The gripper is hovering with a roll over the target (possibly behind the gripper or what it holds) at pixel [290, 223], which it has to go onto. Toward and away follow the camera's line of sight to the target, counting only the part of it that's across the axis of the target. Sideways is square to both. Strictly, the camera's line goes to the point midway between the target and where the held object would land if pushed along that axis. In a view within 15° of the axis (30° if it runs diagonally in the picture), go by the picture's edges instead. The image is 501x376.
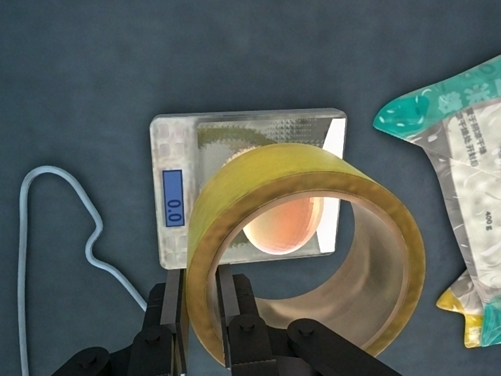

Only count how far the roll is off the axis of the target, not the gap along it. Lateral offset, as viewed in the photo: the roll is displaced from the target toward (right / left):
Left

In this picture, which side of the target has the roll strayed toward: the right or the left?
It has strayed toward the left.

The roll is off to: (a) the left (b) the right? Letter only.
a

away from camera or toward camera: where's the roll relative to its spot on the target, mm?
away from camera, 2.0 mm
